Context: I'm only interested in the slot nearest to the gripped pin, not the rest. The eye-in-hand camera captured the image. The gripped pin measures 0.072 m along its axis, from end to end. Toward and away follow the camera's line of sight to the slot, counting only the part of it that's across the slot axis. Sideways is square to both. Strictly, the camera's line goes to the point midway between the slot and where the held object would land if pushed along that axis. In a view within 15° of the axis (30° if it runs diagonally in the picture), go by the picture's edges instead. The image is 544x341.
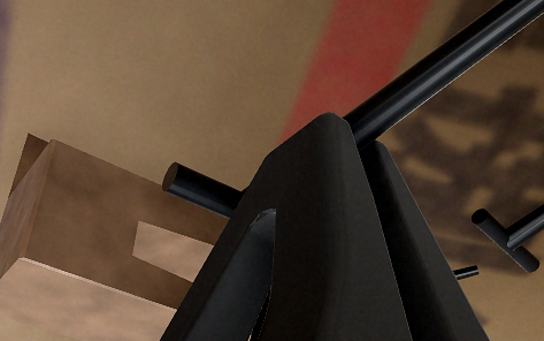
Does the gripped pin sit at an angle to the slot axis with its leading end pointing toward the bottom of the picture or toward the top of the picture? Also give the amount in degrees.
0 degrees
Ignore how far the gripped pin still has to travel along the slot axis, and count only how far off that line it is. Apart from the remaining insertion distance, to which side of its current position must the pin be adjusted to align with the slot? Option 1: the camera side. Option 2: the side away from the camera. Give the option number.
2
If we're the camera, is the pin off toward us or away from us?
toward us
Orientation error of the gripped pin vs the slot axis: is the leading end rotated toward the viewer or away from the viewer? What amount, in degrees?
away, 1 degree
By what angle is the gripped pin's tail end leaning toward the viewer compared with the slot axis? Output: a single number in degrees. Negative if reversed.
1
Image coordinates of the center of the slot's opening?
(209, 266)
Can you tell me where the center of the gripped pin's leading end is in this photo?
(239, 216)
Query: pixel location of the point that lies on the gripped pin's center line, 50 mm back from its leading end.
(494, 27)
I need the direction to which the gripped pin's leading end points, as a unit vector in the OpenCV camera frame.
[-0.56, 0.39, 0.73]
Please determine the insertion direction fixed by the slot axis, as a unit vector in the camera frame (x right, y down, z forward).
[-0.57, 0.41, 0.71]
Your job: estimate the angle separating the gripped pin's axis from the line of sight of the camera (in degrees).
43 degrees
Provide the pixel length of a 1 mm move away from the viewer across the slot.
4.0
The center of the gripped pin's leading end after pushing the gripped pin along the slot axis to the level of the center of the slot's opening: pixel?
(169, 269)
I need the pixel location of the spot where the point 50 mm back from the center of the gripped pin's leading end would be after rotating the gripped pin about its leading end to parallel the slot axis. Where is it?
(495, 23)
